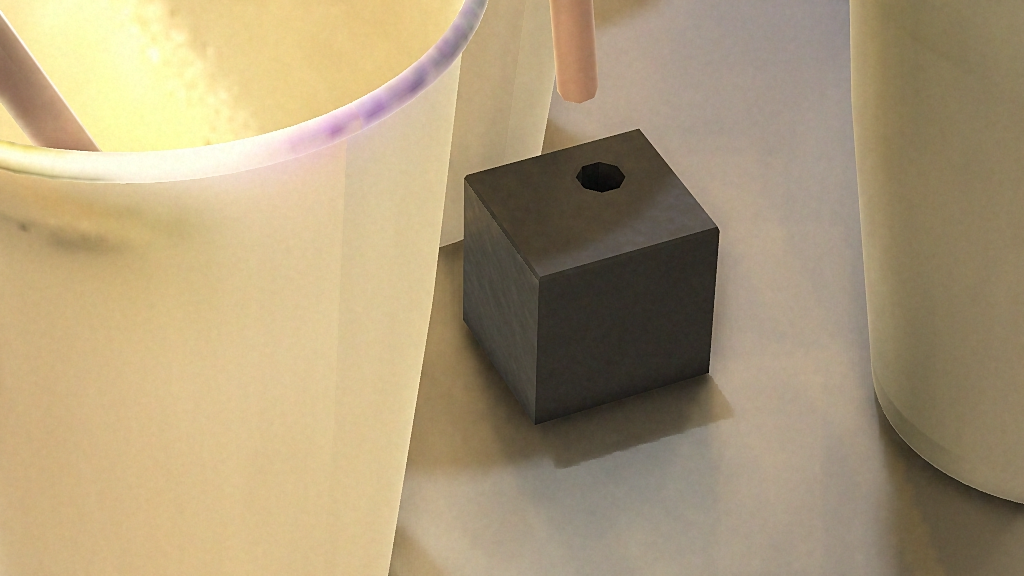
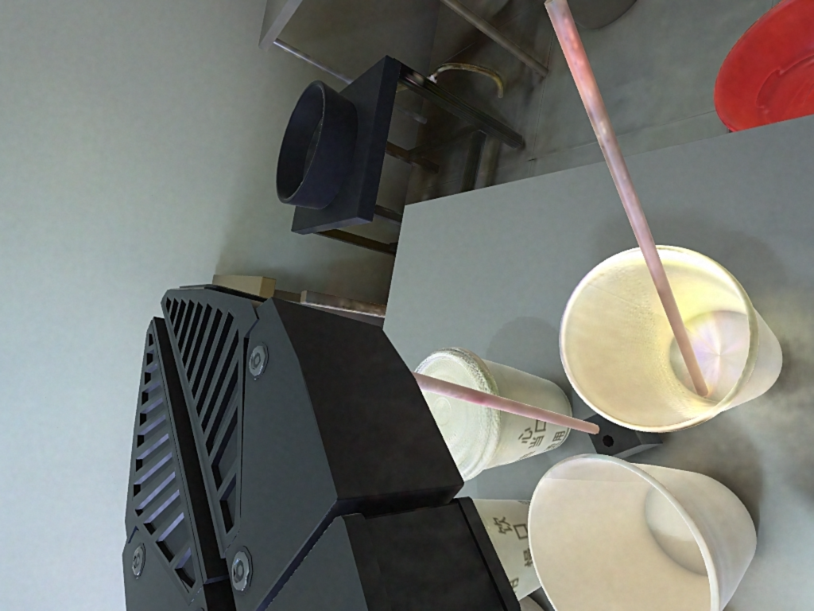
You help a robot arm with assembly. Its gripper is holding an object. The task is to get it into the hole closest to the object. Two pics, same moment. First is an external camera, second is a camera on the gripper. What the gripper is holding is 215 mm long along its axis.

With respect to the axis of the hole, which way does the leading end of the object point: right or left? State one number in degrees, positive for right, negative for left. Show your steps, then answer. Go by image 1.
Leading end at (578, 90)
10 mm back along its center line: (574, 37)
If it were straight, that would be at (580, 30)
The difference has a component of 6.1 px left
At about 7.42 px/mm, that's 6.1 / 7.42 = 0.8 mm
Its tail end leans asin(0.8 / 10) = 5° that way, so its leading end points right
Answer: 5
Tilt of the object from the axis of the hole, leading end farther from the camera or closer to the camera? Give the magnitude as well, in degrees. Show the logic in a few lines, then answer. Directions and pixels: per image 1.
If it were straight, the object would be seen about 53° from end-on
It's seen about 46° from end-on
Its tail end leans 53 - 46 = 7° closer to the camera, so its leading end points farther from the camera
Answer: Farther, 7 degrees
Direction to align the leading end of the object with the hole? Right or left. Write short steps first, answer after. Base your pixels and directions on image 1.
Leading end at (578, 90), hole at (600, 177)
Gap along the axis ≈ 20.7 mm
Pushed straight in, it lands at (573, 208)
Its miss has a component of 25.5 px left
Scale that way ≈ 7.04 px/mm
Offset = 25.5 / 7.04 = 3.6 mm
Answer: Right
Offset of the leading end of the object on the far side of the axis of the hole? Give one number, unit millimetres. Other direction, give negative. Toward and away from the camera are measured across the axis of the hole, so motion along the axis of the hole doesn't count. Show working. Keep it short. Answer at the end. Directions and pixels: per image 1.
Image 1: leading end at (578, 90), hole at (600, 177)
Image 2: leading end at (594, 429), hole at (608, 440)
Let g be the gap along the axis, d the offset away from image 1's camera, and s the offset to the right in image 1
s ≈ -3.6 mm
In image 1 it looks 11.7 mm out along the axis: 0.79 g + 0.62 d = 11.7
In image 2 it looks -6.7 mm across the axis (down is positive): 0.98 d - 0.17 s = -6.7
Solving: g = 20.7 mm, d = -7.5 mm
Answer: -7.5
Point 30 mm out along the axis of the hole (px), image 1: (608, 4)
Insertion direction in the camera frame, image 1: [-0.02, 0.76, 0.64]
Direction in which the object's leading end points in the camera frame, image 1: [0.07, 0.67, 0.74]
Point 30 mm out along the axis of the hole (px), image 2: (580, 442)
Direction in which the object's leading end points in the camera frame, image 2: [0.74, 0.31, 0.61]
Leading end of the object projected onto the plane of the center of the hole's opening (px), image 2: (613, 428)
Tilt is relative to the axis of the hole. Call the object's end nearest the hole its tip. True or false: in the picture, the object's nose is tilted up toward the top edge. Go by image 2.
False
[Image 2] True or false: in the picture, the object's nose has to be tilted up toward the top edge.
True
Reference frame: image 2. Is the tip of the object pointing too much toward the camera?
No
